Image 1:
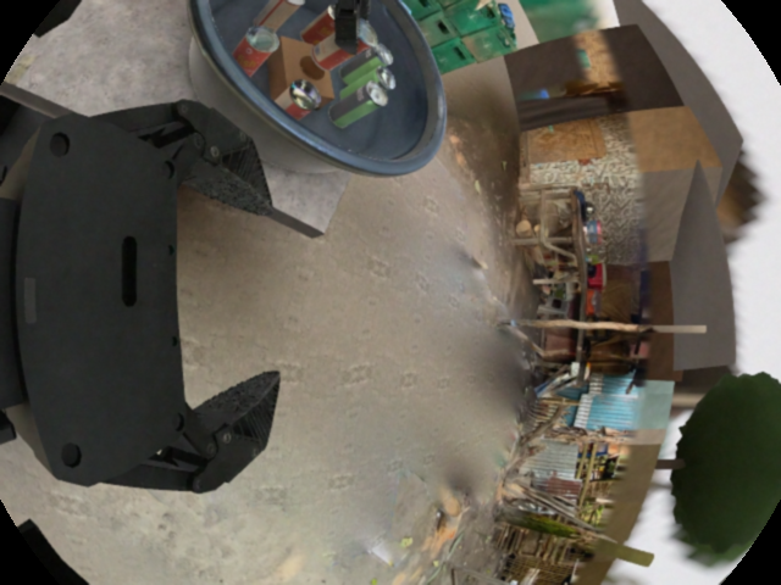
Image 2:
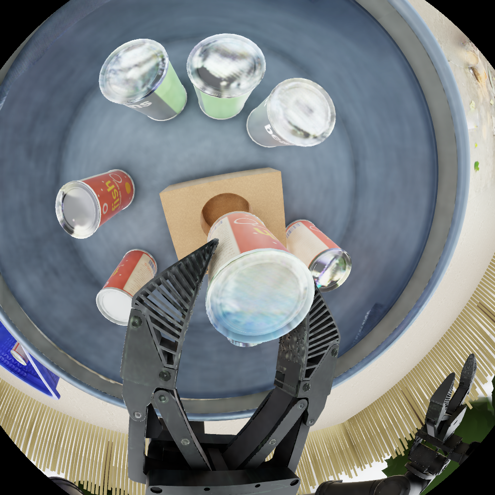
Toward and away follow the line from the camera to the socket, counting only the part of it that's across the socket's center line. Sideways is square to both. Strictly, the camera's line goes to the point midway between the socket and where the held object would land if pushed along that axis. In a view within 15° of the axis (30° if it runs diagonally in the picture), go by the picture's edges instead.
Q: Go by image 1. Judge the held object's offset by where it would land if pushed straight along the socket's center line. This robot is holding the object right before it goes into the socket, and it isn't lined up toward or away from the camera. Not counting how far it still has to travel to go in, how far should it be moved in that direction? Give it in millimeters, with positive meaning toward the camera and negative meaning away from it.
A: -10.0 mm

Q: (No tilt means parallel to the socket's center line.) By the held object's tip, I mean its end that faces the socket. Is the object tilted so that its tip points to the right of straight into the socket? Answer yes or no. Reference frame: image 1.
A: no

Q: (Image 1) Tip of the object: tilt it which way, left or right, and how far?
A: 5° to the right

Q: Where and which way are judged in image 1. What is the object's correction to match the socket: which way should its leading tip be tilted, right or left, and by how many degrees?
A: Right, 5 degrees

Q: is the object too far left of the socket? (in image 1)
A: yes
